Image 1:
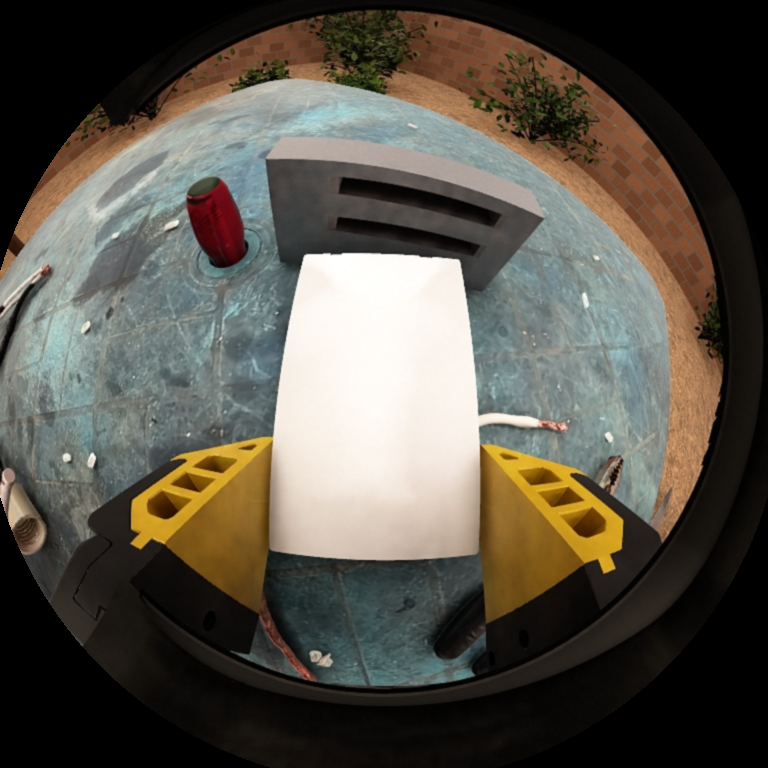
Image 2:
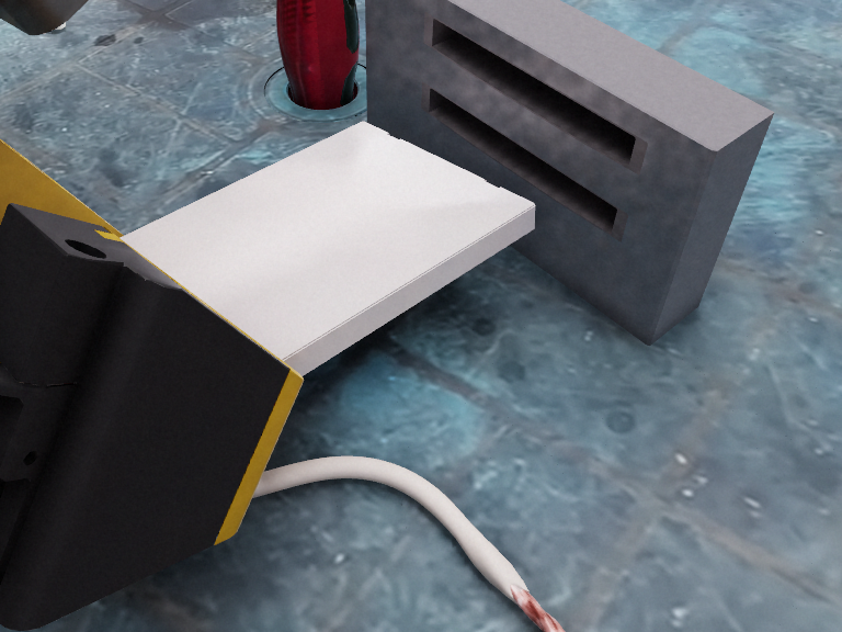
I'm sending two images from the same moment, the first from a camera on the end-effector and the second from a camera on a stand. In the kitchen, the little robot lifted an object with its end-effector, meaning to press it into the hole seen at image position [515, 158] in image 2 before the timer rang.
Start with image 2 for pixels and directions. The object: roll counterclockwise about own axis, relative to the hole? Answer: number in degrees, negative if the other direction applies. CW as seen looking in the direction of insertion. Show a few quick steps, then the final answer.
Across its leading end, its midline runs from (443, 157) to (445, 180)
Matched to the hole, that would run from (445, 158) to (443, 180)
So it's rolled about 10° counterclockwise
Final answer: +10
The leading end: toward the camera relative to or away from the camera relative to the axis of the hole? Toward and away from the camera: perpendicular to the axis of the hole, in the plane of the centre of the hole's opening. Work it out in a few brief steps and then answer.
Image 2: leading end at (444, 169), hole at (515, 158)
Image 1: leading end at (381, 258), hole at (409, 235)
Let g be the gap along the axis, d the offset away from image 2's camera, and s the offset downward in image 2
s ≈ -7.2 mm
In image 2 it looks 19.2 mm out along the axis: 0.78 g + 0.62 d + 0.01 s = 19.2
In image 1 it looks -13.1 mm across the axis (right is positive): -0.83 d + 0.55 s = -13.1
Solving: g = 16.0 mm, d = 11.0 mm
Final answer: Away
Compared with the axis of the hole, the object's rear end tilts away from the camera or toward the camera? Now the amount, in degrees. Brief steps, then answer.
Leading end at (444, 169)
50 mm back along its center line: (308, 244)
If it were straight, that would be at (306, 246)
The difference has a component of 2.5 px toward the camera
At about 1.56 px/mm, that's 2.5 / 1.56 = 1.6 mm
Its rear end leans asin(1.6 / 50) = 2° that way, so its leading end points away from the camera
Final answer: Toward, 2°
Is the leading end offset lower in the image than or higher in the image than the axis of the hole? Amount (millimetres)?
Higher, 7.2 mm
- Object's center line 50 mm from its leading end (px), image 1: (378, 356)
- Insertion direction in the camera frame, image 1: [0.04, -0.96, 0.29]
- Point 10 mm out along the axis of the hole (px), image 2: (490, 172)
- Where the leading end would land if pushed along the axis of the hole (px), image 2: (483, 147)
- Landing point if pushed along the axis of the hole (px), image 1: (383, 235)
